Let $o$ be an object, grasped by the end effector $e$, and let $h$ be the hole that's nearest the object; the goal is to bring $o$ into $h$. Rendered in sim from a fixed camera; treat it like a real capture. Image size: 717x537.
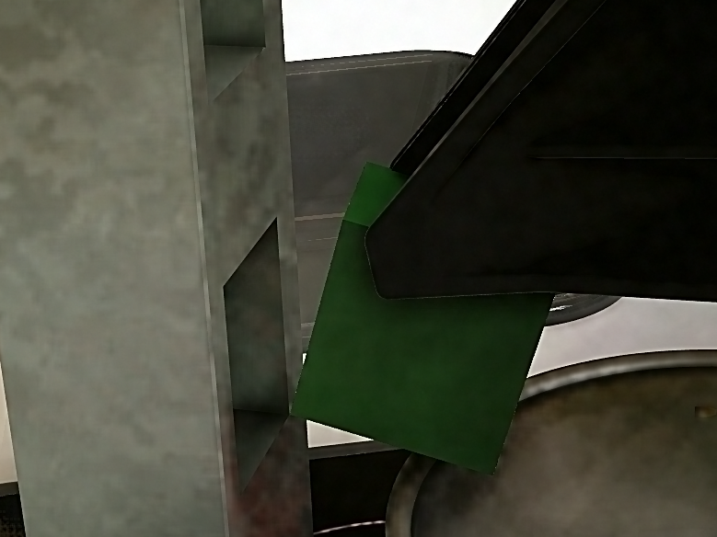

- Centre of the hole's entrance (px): [258, 355]
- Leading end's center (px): [328, 286]
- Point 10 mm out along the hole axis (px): [309, 359]
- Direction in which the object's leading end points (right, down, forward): [-0.96, -0.28, 0.06]
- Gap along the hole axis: 17.4 mm
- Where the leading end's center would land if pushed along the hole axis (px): [234, 279]

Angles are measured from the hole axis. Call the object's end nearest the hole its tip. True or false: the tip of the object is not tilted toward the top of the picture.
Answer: False

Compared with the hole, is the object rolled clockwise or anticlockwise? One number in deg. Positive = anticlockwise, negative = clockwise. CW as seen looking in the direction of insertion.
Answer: -2

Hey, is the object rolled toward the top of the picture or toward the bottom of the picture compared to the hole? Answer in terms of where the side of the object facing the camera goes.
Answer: Up

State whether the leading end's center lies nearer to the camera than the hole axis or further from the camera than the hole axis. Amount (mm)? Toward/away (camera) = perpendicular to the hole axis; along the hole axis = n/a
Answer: 17.9 mm nearer

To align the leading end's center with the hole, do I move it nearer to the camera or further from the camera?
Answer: Further

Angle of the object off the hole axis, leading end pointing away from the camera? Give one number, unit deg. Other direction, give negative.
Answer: -13

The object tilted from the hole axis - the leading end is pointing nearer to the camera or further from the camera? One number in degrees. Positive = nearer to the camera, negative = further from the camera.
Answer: +13

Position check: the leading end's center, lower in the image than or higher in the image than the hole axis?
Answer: Higher

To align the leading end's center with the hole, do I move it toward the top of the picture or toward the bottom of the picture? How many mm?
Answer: 13.5 mm down
